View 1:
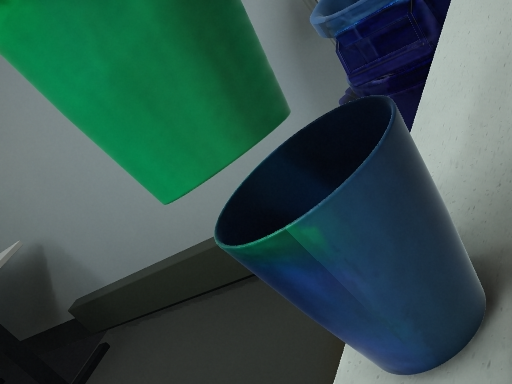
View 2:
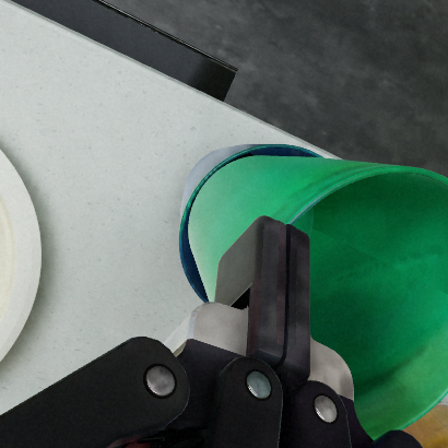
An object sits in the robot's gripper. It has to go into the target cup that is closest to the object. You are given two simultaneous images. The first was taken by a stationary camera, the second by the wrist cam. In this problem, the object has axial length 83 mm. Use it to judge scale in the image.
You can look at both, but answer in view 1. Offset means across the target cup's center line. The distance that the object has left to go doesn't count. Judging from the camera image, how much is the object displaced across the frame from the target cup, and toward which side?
16.4 mm toward the left

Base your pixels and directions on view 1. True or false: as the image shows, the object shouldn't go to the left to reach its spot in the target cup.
True

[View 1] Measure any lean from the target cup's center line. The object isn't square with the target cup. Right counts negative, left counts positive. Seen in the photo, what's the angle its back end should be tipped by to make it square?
4°

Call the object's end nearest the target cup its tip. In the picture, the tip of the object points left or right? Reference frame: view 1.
left

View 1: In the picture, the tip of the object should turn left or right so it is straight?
right

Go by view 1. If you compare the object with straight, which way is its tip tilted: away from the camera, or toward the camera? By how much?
Toward the camera, 9 degrees

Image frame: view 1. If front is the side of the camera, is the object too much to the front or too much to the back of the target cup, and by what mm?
Too much to the front, 10.8 mm.
